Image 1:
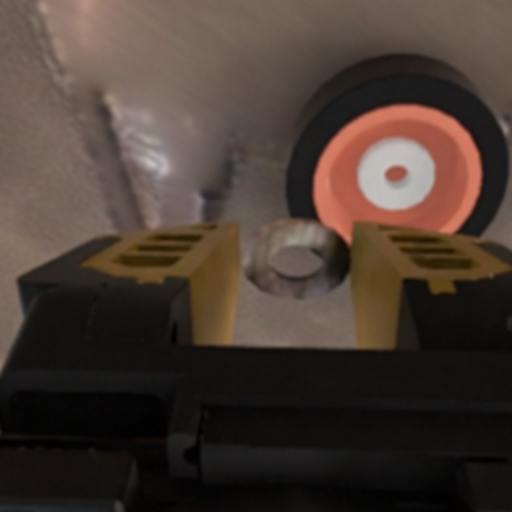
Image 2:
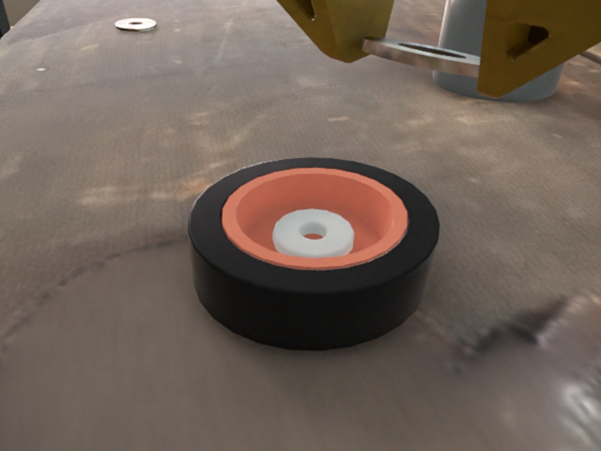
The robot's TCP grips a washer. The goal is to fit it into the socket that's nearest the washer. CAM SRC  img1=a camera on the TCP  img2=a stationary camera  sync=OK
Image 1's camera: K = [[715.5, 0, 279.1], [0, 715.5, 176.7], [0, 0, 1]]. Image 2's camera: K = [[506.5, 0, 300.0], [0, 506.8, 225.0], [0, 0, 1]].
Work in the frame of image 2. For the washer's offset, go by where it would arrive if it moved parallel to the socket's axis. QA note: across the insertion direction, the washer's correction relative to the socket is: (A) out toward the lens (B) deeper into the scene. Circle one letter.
B
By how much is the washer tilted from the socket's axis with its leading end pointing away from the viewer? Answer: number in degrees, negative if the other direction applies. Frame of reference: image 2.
-10
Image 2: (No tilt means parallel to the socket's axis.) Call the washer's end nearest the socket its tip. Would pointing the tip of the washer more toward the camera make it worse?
Yes
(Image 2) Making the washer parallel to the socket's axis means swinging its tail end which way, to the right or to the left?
left
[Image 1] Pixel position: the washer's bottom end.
(296, 257)
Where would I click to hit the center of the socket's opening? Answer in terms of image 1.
(397, 186)
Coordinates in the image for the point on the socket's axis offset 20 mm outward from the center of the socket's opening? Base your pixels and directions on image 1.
(405, 221)
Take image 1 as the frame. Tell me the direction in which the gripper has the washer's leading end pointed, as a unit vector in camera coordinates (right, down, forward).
[0.03, -0.65, 0.76]
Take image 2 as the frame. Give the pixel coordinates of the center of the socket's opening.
(315, 210)
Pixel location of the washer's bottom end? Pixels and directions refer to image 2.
(429, 62)
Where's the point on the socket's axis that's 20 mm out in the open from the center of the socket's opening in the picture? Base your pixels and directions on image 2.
(319, 146)
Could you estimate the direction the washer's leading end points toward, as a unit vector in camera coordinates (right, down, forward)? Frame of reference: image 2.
[-0.17, 0.89, 0.42]
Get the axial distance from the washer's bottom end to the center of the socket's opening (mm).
50.5
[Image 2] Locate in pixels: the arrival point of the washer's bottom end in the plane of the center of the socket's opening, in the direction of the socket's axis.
(392, 269)
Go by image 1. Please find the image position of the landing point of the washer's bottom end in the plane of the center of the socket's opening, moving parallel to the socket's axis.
(298, 161)
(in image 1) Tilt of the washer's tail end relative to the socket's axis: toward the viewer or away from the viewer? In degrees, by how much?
12° away
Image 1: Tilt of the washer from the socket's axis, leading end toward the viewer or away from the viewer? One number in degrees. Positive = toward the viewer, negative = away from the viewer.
12
